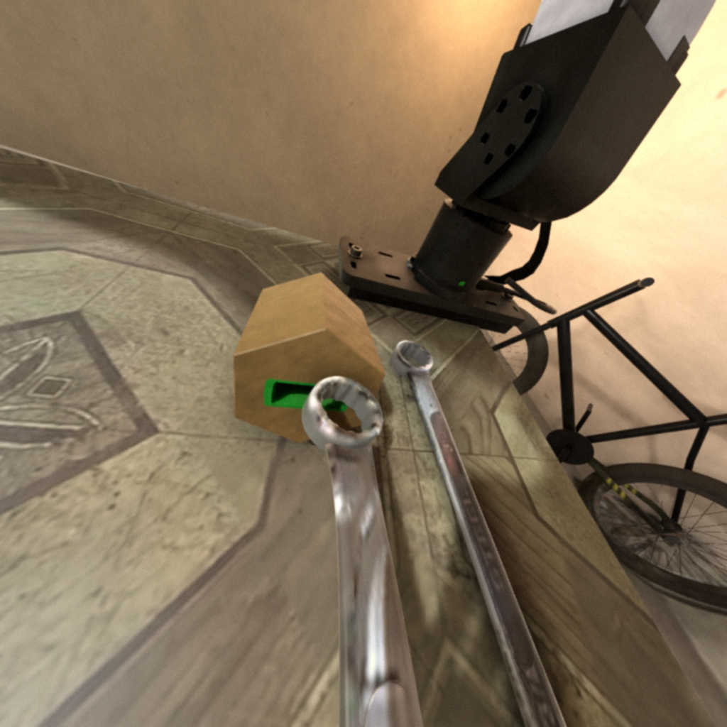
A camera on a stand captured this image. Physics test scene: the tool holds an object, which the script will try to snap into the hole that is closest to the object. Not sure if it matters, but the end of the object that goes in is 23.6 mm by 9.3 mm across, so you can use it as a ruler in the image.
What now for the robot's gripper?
Swing the object's back end 4 degrees closer to the camera, pivoting on its leading end. Roll it 12 degrees counterclockwise, as seen from its back end. Shift the object 10.8 mm left and 5.2 mm farther from the camera. Then guide it straight in.
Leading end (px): (341, 385)
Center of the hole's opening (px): (309, 396)
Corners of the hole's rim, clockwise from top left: (273, 381), (347, 389), (340, 409), (270, 404)
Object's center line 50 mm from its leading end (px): (359, 590)
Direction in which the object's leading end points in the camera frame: [-0.14, -0.66, 0.74]
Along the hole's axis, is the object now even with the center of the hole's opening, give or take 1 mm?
Yes
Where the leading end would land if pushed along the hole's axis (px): (341, 383)
